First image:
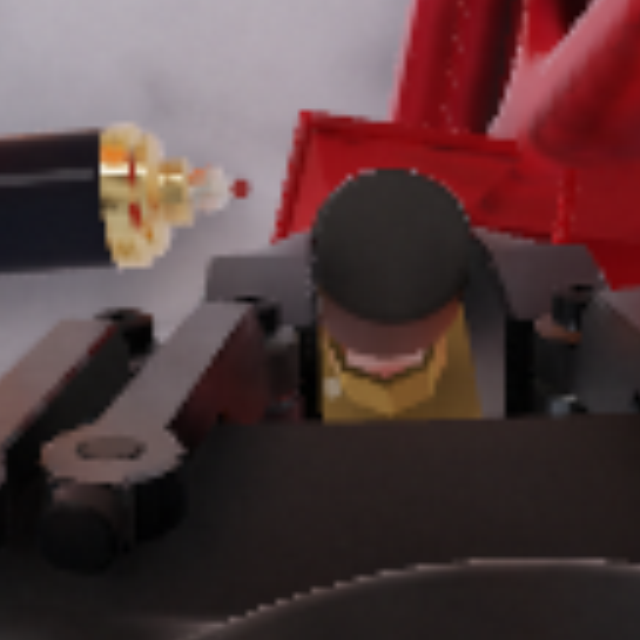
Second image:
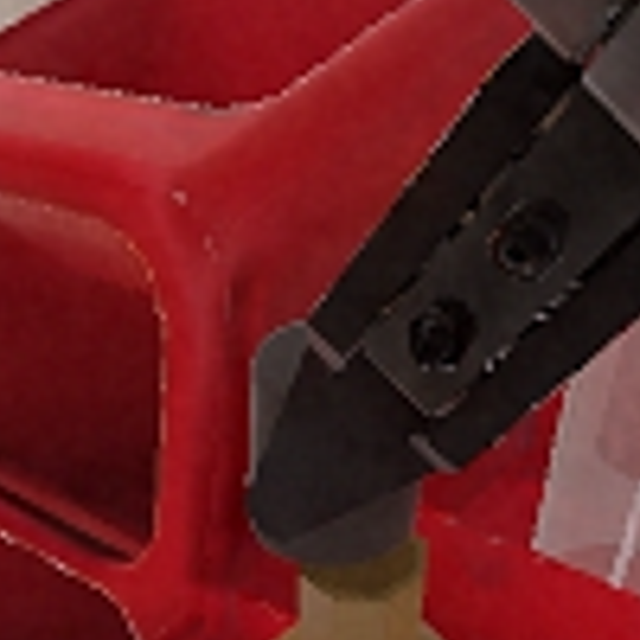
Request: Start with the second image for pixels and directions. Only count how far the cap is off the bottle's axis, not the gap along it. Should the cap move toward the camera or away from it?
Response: toward

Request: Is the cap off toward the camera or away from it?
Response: away

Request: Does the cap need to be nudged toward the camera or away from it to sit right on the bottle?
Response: Toward it

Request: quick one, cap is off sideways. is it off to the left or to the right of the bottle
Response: to the left

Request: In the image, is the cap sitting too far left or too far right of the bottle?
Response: Left
